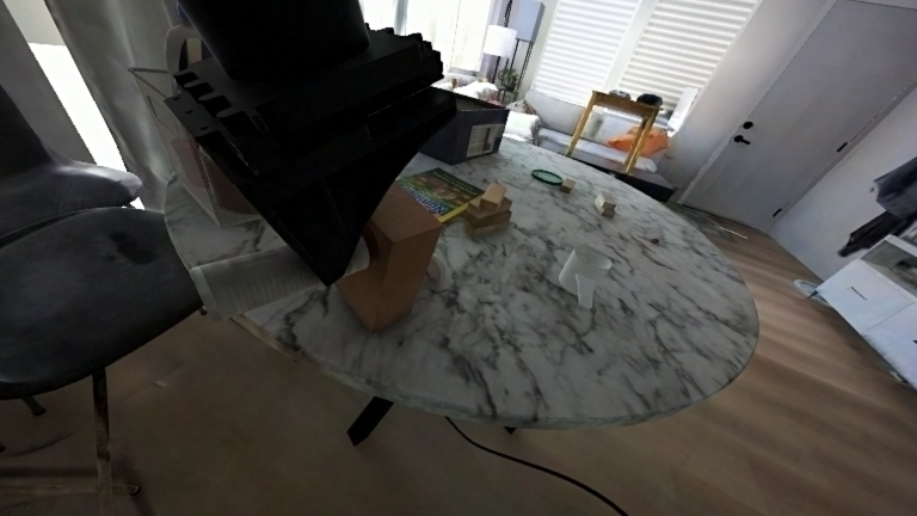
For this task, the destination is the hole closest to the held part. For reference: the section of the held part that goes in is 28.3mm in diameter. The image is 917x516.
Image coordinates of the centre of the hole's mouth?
[366, 243]
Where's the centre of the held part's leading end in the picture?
[358, 249]
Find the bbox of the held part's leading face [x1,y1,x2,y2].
[347, 229, 369, 268]
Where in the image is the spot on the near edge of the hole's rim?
[376, 239]
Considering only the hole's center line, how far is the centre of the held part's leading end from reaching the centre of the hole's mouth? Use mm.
6 mm
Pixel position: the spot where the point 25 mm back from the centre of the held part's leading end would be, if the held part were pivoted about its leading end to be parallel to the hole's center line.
[321, 261]
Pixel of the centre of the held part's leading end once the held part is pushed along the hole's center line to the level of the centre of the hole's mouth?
[366, 246]
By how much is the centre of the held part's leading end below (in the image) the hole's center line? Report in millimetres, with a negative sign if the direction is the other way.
2
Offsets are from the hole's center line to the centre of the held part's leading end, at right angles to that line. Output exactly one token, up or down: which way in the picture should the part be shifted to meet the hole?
up
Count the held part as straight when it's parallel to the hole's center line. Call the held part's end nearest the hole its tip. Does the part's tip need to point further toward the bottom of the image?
No
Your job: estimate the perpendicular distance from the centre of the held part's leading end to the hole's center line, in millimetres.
3
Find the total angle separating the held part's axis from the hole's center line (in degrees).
2
